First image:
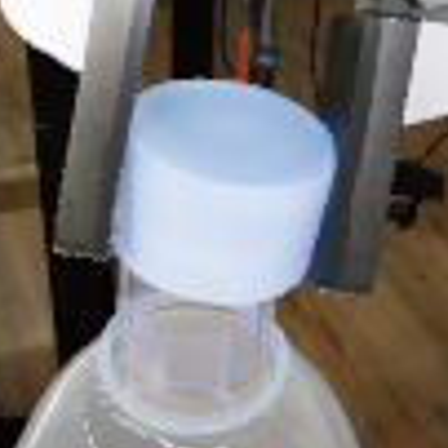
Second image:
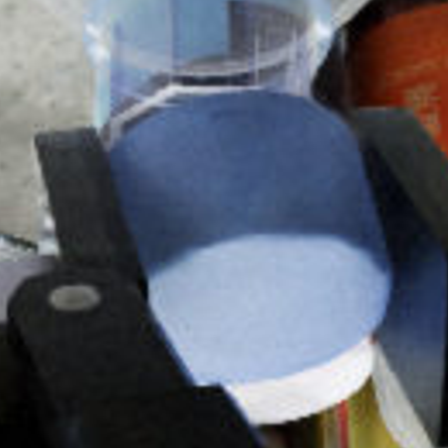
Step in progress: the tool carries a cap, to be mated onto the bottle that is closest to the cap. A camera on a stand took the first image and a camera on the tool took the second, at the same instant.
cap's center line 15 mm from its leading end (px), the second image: [249, 287]
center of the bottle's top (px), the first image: [196, 275]
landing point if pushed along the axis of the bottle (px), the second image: [224, 138]
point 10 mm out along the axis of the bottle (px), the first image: [198, 224]
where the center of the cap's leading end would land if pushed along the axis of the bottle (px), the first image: [208, 266]

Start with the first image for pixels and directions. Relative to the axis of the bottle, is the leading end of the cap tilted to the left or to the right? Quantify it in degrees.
left, 8°

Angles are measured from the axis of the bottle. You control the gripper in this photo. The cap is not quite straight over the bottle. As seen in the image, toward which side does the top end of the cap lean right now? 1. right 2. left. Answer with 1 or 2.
1

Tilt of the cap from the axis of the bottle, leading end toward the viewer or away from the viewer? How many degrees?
toward, 5°
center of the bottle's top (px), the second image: [208, 147]
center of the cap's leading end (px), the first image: [209, 237]
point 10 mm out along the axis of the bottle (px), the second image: [209, 218]
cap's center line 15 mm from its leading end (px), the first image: [228, 150]
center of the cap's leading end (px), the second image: [225, 179]

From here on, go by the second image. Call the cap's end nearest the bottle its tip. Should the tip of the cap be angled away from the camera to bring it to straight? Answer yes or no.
no

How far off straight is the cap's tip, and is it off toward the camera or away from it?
4°, away from the camera

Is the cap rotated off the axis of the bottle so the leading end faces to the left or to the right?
left

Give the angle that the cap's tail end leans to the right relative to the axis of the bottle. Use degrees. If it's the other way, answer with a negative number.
+8
